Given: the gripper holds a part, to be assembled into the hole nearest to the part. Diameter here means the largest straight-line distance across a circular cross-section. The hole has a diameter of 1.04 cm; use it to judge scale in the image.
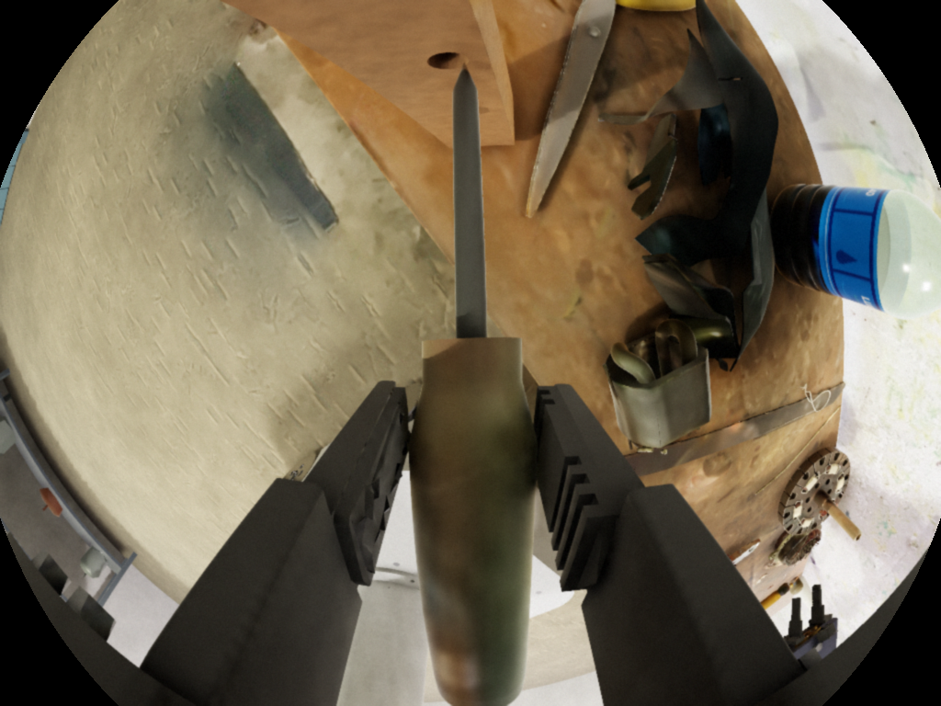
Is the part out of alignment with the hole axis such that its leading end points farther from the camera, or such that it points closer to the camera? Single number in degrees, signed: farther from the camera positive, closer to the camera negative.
21

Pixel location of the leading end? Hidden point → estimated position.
(464, 61)

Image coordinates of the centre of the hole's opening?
(447, 61)

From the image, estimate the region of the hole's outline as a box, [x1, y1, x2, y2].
[427, 52, 468, 69]

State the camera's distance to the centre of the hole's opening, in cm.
9.9 cm

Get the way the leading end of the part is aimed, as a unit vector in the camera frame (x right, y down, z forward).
[-0.03, -1.00, 0.00]

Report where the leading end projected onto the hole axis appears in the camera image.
(447, 61)

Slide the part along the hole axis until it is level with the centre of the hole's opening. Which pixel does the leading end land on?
(464, 61)
